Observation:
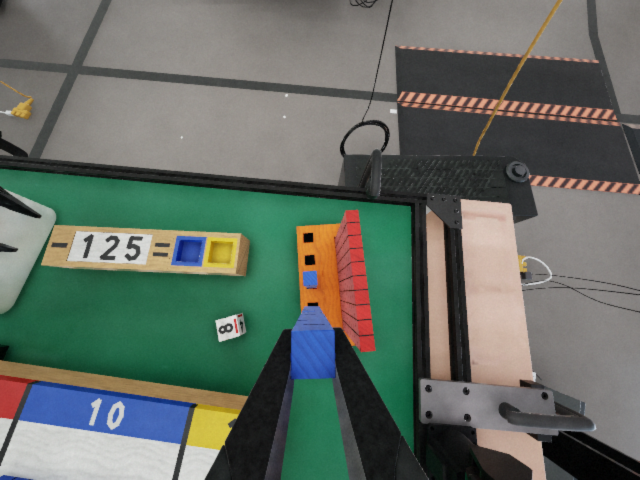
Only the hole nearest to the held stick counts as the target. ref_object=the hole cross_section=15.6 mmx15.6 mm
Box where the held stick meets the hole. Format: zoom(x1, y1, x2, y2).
zoom(250, 260, 350, 360)
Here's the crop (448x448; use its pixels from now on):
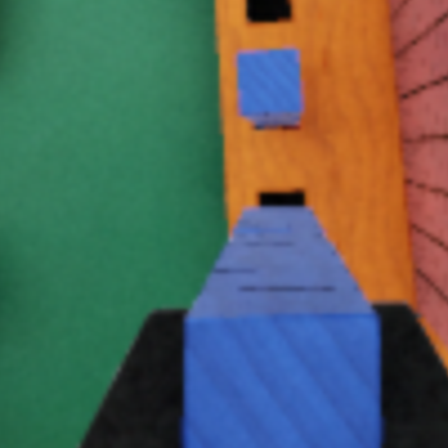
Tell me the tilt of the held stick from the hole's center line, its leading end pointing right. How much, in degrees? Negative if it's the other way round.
-1
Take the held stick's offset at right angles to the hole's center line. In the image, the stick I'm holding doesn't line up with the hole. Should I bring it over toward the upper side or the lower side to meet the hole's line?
lower
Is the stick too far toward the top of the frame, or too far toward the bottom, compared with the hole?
Too far toward the top
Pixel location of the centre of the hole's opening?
(282, 215)
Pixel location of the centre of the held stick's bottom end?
(277, 242)
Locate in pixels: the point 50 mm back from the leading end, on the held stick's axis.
(278, 270)
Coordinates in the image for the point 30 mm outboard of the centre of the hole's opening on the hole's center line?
(281, 222)
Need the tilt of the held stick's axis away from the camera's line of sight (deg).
5°
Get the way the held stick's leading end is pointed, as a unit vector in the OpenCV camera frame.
[-0.04, 0.24, 0.97]
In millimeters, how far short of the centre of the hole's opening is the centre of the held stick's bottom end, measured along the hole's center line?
Unclear when looking along the axis: roughly 110 to 145 mm. A look from the side would help.
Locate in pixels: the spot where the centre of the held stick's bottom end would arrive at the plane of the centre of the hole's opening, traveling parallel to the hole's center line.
(282, 206)
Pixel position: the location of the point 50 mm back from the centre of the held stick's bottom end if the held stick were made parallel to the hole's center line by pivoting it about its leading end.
(273, 272)
